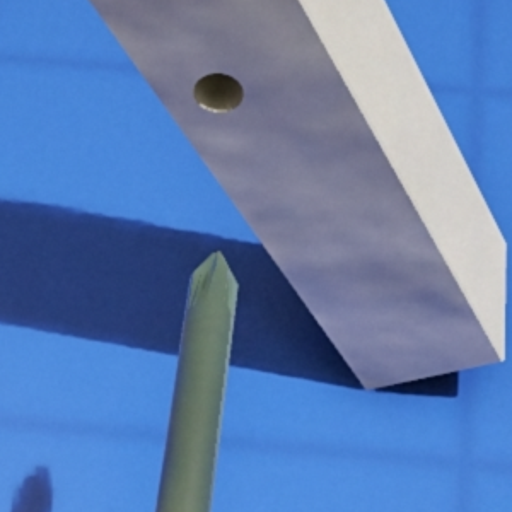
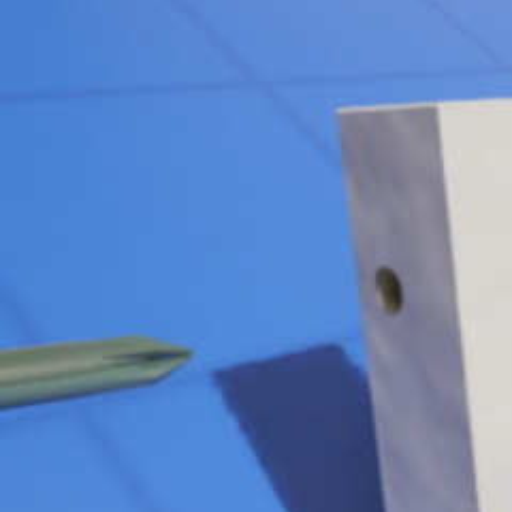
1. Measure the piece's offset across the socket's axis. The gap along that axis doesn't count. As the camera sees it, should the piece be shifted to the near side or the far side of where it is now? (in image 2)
the far side
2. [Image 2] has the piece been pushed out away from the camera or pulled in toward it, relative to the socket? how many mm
pulled in toward the camera, 1.8 mm
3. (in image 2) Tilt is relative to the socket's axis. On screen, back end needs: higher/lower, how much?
Lower, 4°
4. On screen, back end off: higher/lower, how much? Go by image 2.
Higher, 4°
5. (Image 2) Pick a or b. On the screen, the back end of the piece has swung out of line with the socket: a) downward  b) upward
b
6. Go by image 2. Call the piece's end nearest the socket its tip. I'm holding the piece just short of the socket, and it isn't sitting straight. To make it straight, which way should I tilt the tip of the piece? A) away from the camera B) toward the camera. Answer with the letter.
B
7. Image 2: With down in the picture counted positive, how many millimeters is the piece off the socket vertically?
2.7 mm
